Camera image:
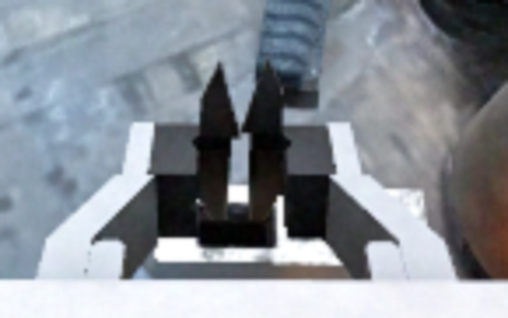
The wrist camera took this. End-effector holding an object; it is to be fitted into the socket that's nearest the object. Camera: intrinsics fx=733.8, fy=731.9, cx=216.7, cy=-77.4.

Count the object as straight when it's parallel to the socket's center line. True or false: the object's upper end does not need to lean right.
false
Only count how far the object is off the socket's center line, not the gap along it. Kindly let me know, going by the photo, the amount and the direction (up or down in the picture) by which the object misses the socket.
Up, 2 mm
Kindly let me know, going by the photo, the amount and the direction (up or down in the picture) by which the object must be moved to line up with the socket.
Down, 2 mm
